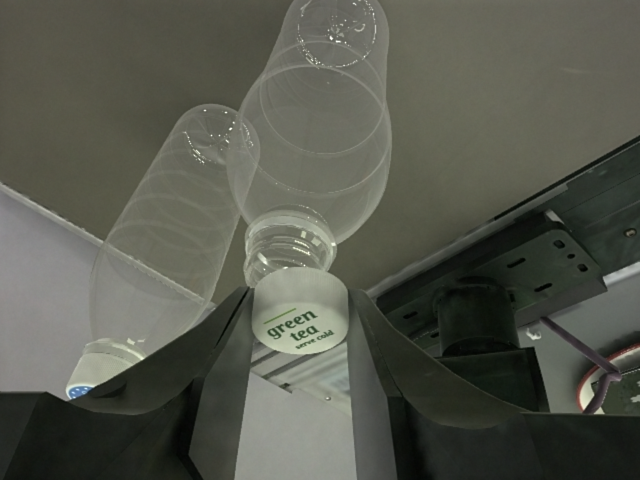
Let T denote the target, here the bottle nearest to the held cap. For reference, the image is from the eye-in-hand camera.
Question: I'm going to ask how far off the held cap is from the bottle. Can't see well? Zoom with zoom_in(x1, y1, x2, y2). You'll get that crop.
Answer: zoom_in(190, 130, 410, 350)
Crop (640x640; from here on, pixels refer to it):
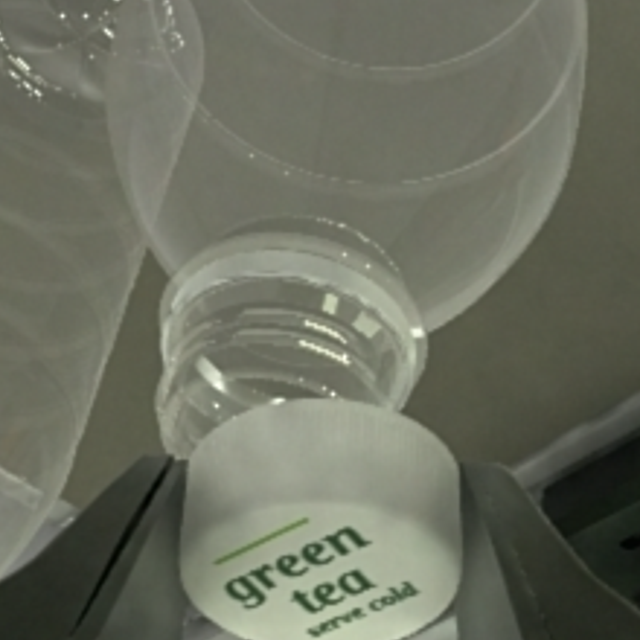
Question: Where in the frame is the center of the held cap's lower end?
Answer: (323, 487)
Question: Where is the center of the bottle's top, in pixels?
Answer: (269, 445)
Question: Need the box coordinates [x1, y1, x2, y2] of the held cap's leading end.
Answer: [185, 397, 460, 565]
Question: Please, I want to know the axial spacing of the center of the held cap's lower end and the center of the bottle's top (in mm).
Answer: 3.1
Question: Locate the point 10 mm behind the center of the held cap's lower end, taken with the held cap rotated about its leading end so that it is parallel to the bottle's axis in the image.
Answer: (310, 562)
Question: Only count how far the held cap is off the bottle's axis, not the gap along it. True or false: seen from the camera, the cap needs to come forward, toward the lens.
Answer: True
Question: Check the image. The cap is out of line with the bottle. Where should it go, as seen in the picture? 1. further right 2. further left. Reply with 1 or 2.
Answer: 2
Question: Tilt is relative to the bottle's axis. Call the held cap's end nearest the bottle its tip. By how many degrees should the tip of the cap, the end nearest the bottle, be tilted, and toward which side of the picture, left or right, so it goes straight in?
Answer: 7° to the right
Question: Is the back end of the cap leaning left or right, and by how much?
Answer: Right, 7°
